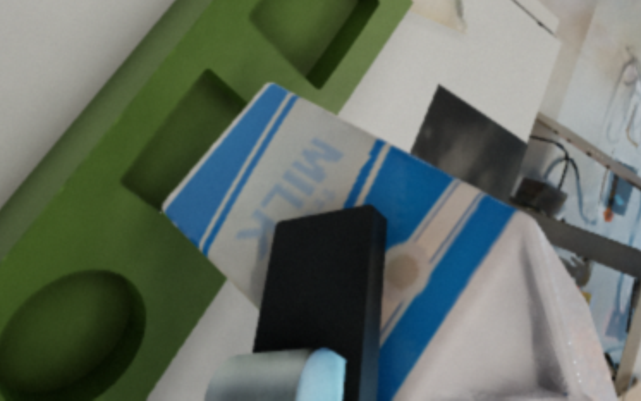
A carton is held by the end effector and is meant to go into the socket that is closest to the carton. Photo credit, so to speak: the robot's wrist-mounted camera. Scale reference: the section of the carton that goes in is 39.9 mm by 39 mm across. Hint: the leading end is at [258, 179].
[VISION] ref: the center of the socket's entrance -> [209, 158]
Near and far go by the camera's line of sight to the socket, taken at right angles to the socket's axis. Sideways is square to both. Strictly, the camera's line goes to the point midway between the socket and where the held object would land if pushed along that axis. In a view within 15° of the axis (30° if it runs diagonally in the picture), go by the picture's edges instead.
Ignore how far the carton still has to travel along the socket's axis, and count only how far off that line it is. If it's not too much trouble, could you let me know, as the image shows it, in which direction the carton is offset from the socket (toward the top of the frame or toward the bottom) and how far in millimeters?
Toward the top of the frame, 1.0 mm
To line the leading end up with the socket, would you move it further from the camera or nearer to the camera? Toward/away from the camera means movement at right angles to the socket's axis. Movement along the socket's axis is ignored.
further
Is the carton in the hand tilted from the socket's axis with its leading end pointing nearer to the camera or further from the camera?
nearer
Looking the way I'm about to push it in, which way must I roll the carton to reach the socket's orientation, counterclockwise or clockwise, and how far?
Counterclockwise, 2°.
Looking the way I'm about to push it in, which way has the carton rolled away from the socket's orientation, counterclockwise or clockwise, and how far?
Clockwise, 2°.
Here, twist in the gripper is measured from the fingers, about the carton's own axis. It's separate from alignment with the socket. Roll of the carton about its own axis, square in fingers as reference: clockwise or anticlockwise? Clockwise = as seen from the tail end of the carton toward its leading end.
clockwise
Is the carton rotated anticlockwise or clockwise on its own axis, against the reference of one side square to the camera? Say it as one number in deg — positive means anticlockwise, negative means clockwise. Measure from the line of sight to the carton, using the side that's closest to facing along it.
-4
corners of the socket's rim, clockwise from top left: [206, 65], [287, 138], [212, 247], [115, 182]
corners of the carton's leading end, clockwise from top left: [266, 78], [339, 158], [250, 272], [156, 205]
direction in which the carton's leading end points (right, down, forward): [-0.64, -0.25, 0.72]
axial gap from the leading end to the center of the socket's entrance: 35.3 mm
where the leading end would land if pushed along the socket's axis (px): [193, 146]
